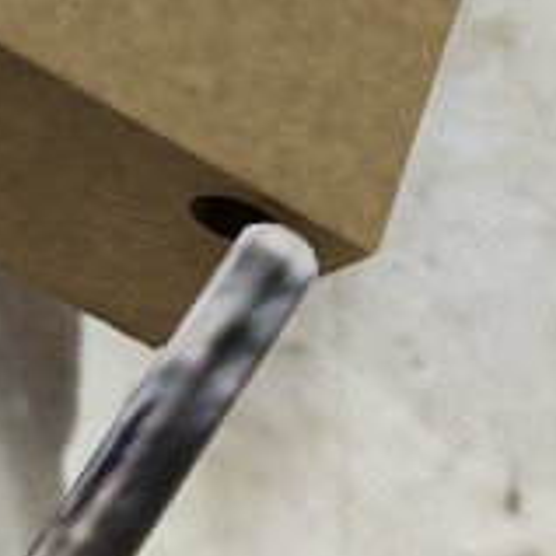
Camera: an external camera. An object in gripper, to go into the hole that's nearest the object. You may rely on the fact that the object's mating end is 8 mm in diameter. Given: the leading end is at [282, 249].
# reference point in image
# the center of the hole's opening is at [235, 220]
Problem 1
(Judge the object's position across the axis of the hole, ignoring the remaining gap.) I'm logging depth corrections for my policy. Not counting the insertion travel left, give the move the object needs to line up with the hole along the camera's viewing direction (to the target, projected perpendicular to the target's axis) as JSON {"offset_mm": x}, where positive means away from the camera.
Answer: {"offset_mm": 4.4}

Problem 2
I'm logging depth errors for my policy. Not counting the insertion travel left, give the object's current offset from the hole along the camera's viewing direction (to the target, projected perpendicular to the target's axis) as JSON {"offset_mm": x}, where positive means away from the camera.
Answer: {"offset_mm": -4.4}

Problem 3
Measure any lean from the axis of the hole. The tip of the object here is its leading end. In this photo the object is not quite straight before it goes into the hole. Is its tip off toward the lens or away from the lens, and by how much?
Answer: Away from the lens, 15°

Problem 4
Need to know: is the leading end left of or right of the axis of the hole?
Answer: Right

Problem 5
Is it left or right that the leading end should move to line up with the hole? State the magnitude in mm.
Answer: 5.0 mm left

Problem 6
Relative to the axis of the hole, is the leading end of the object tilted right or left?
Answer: Right

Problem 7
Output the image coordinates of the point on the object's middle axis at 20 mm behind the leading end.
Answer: [185, 399]

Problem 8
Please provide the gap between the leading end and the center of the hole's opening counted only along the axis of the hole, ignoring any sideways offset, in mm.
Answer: 3.3

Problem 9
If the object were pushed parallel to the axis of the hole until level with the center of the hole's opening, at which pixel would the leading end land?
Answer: [293, 218]

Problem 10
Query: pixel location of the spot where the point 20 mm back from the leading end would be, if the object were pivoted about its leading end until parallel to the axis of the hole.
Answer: [216, 444]
